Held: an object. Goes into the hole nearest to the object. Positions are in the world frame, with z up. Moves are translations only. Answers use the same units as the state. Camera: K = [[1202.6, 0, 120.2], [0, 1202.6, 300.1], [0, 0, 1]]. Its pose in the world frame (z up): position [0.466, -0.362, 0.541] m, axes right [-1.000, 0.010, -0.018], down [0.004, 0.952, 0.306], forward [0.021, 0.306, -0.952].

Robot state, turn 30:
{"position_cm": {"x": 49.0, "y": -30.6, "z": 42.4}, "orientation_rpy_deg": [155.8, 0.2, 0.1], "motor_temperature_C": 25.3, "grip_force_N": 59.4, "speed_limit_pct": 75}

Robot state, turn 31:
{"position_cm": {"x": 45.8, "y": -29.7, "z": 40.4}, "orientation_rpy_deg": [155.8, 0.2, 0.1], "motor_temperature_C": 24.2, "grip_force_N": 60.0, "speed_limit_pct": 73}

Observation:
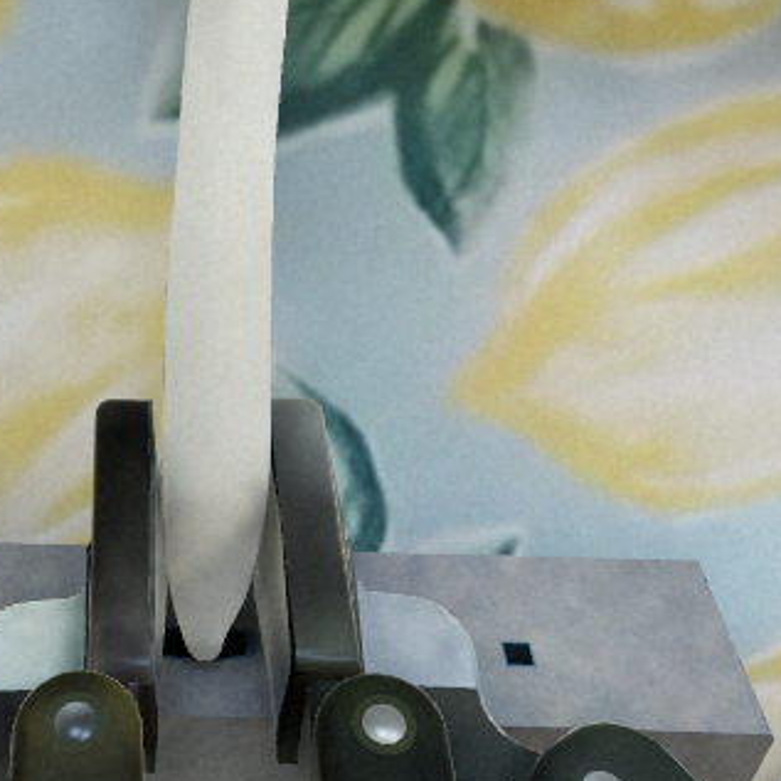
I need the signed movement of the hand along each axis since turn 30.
{"x": -3.2, "y": 0.9, "z": -2.0}
